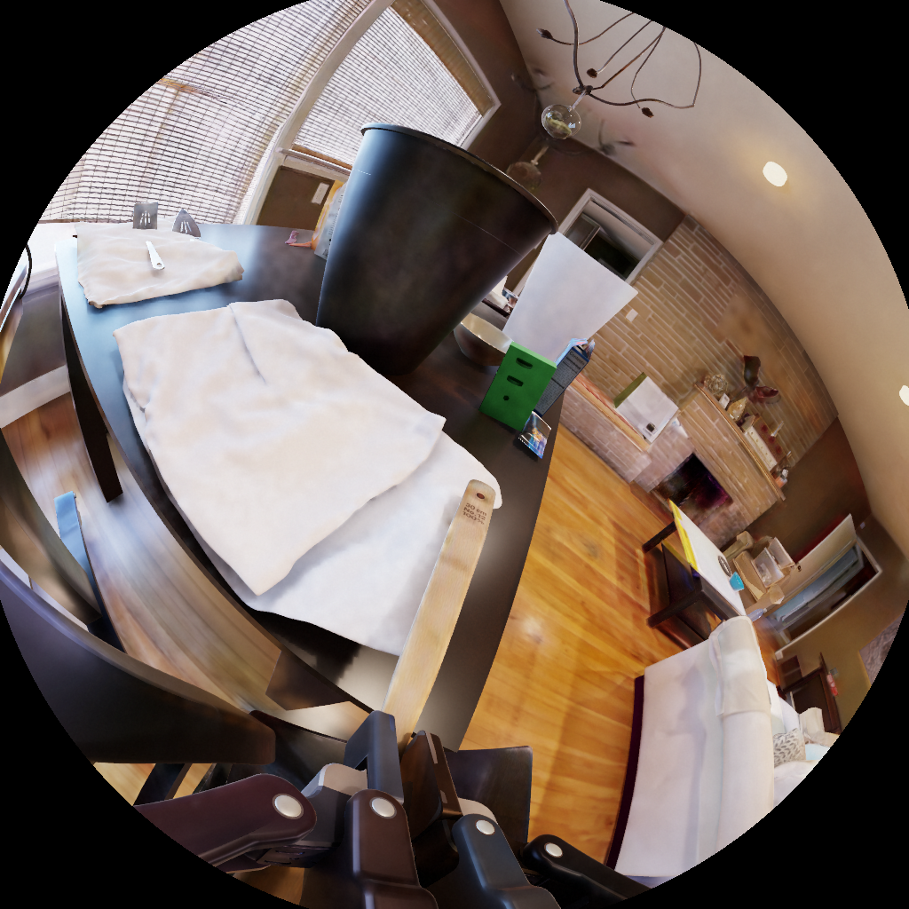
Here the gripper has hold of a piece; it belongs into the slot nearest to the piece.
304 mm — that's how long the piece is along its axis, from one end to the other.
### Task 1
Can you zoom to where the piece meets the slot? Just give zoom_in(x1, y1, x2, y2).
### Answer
zoom_in(360, 290, 660, 590)
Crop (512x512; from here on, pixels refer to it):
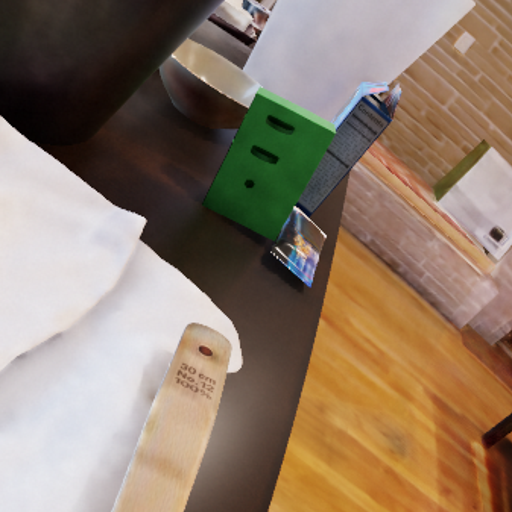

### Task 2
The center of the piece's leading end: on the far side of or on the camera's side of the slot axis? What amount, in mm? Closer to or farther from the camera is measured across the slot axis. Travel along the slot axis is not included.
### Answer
Far side, 5.3 mm

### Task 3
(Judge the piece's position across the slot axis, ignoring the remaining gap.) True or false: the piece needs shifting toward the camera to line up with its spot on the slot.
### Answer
True

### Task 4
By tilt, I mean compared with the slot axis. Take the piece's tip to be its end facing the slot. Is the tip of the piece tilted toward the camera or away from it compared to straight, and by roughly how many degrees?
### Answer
Away from the camera, 8°

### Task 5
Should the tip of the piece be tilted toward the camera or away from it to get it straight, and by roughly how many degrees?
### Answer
Toward the camera, 8°

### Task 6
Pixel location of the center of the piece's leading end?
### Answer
(209, 334)

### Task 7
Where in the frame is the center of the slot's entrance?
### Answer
(264, 155)

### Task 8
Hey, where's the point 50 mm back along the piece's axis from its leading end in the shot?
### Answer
(188, 398)

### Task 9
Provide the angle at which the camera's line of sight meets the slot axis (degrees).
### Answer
18°

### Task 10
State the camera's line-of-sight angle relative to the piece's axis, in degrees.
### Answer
29°

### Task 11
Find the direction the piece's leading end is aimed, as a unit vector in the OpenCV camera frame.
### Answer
[0.22, -0.38, 0.90]

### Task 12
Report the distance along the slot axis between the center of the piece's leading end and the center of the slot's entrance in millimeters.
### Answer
Can't tell exactly at this size: about 230 to 277 mm. A closer look would settle it.

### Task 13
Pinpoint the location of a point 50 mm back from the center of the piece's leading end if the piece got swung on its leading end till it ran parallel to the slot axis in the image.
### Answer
(183, 411)

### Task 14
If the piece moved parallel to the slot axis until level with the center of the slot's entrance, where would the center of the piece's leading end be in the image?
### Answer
(262, 161)
